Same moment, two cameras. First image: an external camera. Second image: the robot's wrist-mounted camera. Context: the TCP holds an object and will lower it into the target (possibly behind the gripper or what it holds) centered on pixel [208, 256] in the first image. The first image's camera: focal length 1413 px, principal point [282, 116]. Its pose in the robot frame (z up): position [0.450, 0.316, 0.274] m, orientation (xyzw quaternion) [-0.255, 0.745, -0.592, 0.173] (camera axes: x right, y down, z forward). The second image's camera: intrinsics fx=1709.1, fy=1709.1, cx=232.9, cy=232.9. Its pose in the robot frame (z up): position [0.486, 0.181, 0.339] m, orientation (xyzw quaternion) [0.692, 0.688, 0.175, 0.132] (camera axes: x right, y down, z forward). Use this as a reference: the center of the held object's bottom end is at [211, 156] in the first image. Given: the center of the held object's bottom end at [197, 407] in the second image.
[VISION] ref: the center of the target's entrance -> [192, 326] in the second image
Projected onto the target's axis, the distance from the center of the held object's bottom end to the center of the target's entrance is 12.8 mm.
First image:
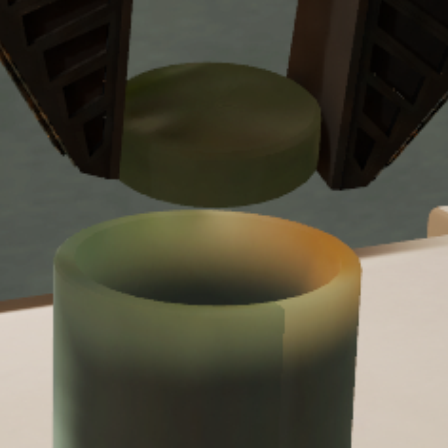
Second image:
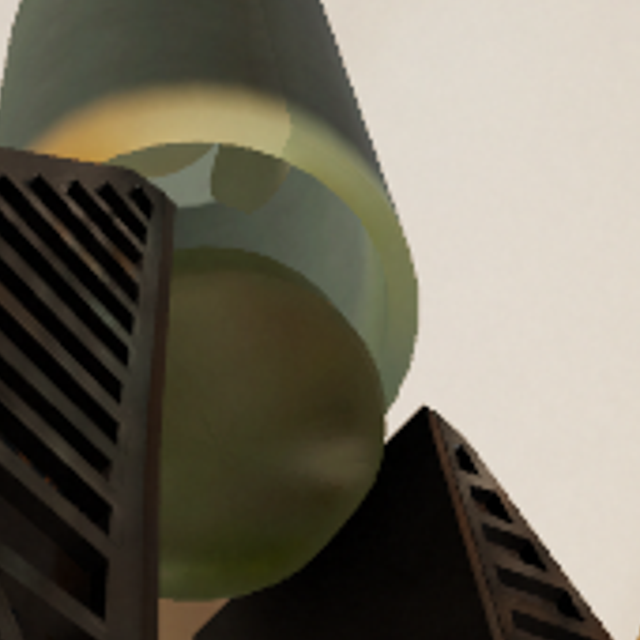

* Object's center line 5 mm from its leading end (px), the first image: [212, 119]
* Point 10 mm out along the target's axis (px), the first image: [211, 178]
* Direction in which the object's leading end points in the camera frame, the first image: [-0.05, 0.90, 0.44]
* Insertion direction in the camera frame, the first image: [-0.05, 0.97, 0.24]
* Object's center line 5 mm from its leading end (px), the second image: [212, 434]
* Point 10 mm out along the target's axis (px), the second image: [197, 387]
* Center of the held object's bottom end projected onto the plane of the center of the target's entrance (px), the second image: [191, 328]
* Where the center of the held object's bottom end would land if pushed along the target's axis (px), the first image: [208, 255]
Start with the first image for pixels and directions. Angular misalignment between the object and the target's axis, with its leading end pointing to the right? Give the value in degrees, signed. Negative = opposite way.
0
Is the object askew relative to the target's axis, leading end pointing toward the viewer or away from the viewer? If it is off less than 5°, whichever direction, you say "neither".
Away
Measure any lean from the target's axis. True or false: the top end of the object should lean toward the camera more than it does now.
False
